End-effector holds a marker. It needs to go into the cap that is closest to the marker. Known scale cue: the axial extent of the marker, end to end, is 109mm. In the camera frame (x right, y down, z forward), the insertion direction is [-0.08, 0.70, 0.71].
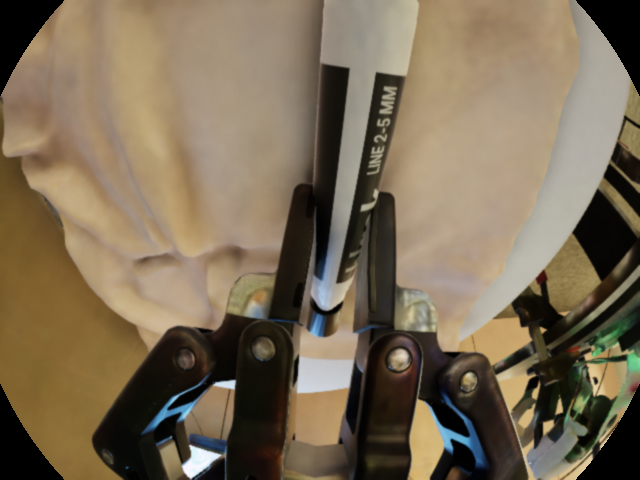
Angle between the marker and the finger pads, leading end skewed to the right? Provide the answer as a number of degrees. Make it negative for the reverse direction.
-1

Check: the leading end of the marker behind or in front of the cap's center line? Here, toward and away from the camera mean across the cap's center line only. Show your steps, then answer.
Leading end at (326, 302), cap at (326, 299)
Gap along the axis ≈ 0.5 mm
Pushed straight in, it lands at (325, 303)
Its miss has a component of 3.5 px toward the viewer
Scale that way ≈ 1.88 px/mm
Offset = 3.5 / 1.88 = 1.9 mm
=> in front

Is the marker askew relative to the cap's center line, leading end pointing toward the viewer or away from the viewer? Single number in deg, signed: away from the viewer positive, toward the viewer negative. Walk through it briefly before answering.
If it were straight, the marker would be seen about 30° from end-on
It's seen about 29° from end-on
Its rear end leans 30 - 29 = 1° toward the viewer, so its leading end points away from the viewer
=> 1

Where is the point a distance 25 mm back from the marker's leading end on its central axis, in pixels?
(332, 270)

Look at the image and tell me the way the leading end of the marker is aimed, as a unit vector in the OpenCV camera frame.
[-0.07, 0.69, 0.72]

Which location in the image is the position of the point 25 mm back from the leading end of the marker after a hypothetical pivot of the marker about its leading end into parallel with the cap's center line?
(332, 269)
